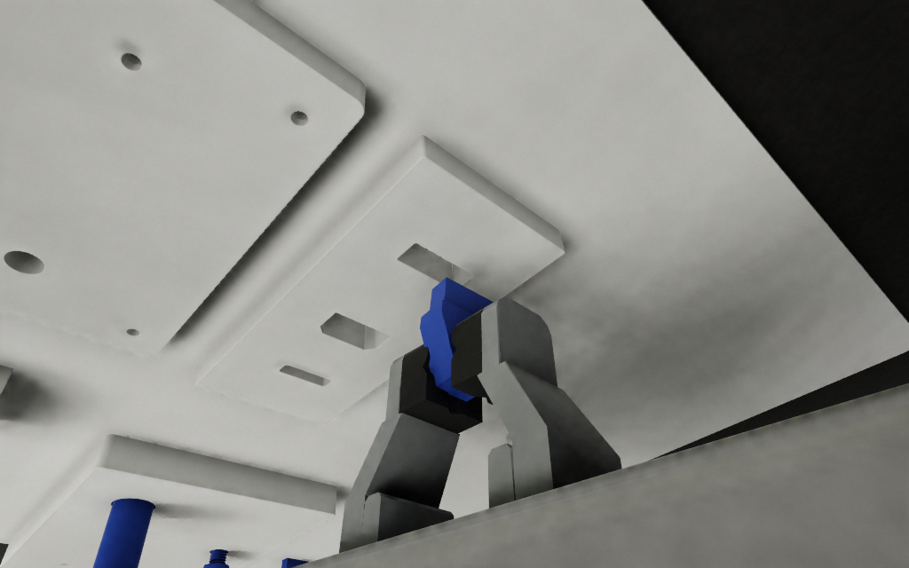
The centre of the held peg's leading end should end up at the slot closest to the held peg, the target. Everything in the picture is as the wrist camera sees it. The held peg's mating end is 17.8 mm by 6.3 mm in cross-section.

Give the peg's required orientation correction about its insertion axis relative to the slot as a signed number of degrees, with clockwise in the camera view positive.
6°

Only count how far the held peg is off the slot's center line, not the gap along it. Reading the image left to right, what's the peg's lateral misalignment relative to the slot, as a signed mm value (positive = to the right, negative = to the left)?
+7.3 mm

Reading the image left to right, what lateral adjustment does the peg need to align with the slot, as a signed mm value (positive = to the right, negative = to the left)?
-7.3 mm

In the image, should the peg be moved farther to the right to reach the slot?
No

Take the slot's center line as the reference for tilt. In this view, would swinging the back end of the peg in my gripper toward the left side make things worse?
Yes

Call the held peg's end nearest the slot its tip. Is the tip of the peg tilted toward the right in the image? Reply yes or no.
yes

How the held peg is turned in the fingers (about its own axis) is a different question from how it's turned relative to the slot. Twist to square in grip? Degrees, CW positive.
+6°

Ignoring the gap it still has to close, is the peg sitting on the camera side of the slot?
No
